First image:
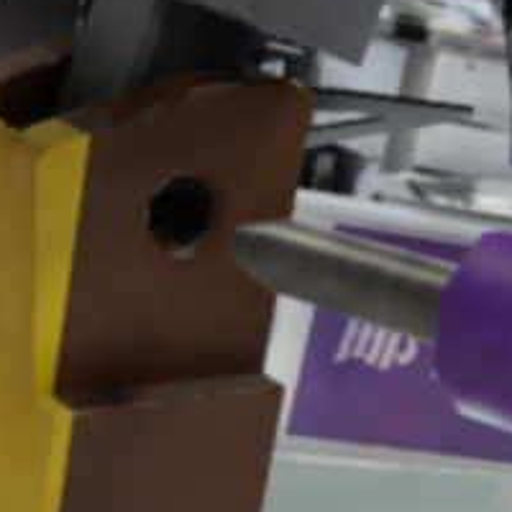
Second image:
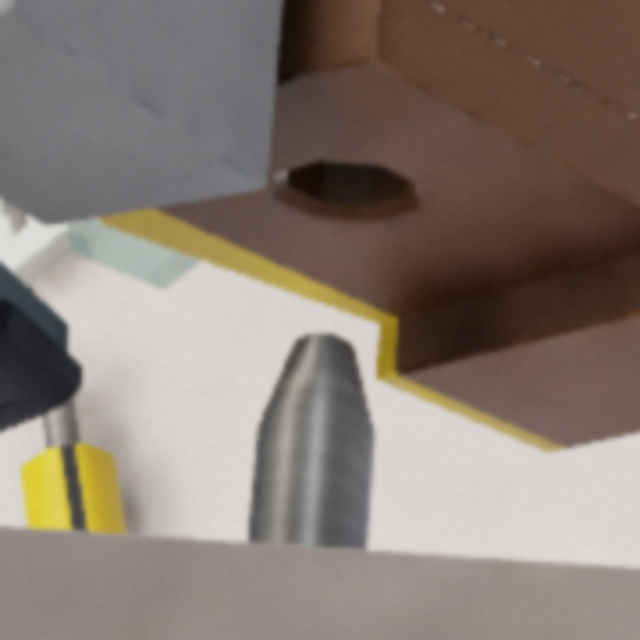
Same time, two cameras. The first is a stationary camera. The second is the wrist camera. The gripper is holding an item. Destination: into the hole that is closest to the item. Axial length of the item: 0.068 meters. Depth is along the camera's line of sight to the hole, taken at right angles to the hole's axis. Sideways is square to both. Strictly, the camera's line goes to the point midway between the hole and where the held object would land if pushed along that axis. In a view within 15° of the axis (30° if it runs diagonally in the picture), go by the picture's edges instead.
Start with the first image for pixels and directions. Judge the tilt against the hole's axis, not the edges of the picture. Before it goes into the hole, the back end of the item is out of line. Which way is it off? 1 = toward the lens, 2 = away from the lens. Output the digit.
2
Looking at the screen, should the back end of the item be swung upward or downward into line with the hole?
downward
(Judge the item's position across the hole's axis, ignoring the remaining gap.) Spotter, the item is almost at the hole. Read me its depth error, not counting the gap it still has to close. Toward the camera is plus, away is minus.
+0.7 mm
